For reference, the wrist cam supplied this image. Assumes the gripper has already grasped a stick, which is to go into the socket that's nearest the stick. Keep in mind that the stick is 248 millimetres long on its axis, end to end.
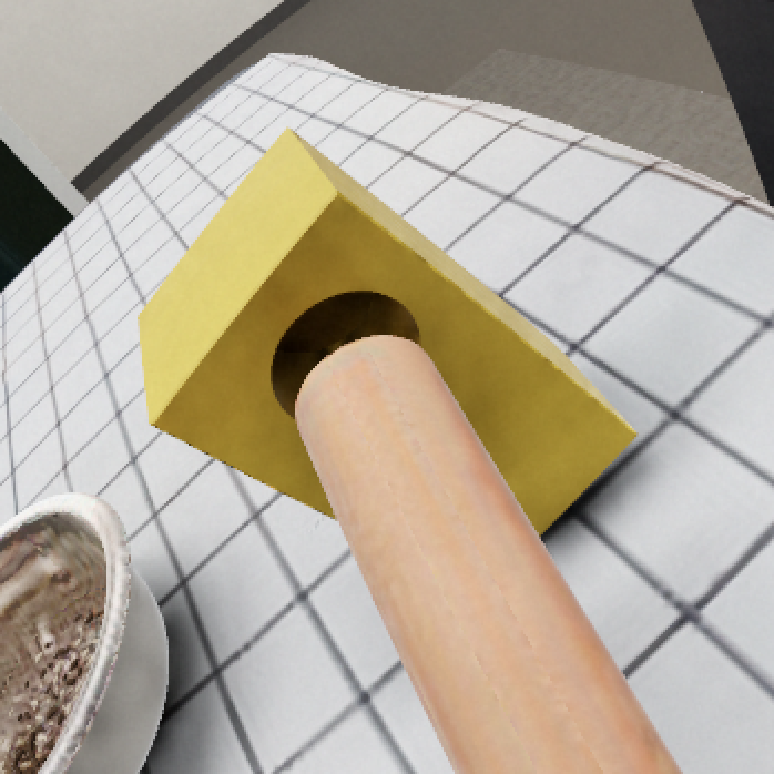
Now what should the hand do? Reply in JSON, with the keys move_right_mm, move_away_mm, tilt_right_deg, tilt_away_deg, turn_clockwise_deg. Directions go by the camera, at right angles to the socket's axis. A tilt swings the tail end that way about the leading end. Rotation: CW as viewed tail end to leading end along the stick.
{"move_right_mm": 0.1, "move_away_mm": 6.4, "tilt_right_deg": 0, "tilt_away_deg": -13, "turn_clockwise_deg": 0}
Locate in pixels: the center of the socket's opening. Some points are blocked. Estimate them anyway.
x=347, y=362
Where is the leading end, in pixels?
x=358, y=384
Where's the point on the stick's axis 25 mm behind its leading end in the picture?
x=409, y=484
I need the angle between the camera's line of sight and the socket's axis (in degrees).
33.0
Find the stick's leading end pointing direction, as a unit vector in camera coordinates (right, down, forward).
[-0.42, -0.70, 0.58]
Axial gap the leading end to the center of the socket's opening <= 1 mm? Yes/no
No
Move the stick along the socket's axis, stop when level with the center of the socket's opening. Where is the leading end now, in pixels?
x=334, y=338
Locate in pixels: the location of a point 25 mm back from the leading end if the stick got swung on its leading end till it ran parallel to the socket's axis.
x=399, y=463
